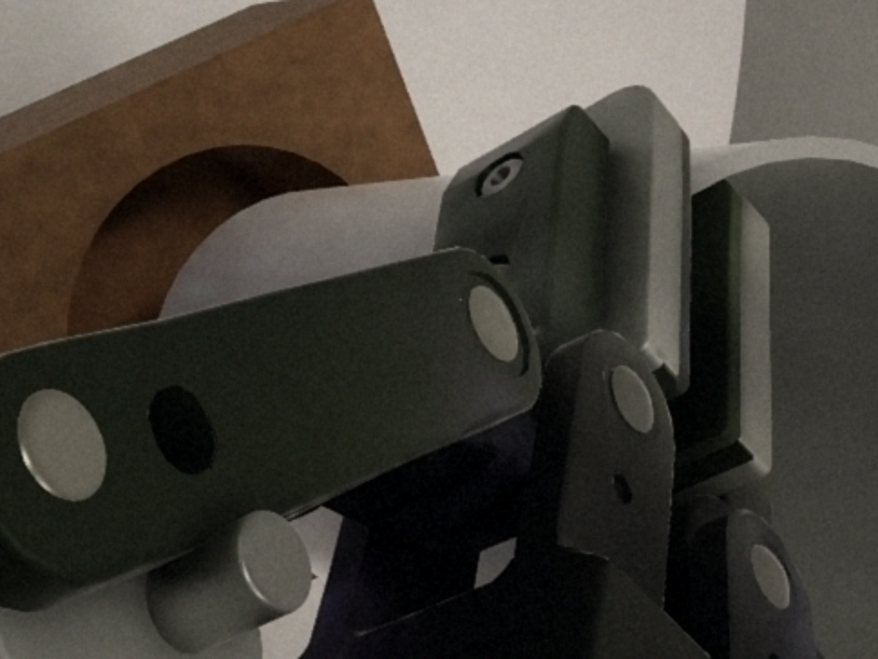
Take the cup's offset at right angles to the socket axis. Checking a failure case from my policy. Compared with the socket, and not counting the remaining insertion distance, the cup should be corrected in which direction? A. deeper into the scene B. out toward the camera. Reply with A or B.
B

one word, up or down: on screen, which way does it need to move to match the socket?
up

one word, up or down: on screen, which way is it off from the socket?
down

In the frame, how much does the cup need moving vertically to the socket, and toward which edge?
2.9 mm, toward the top edge
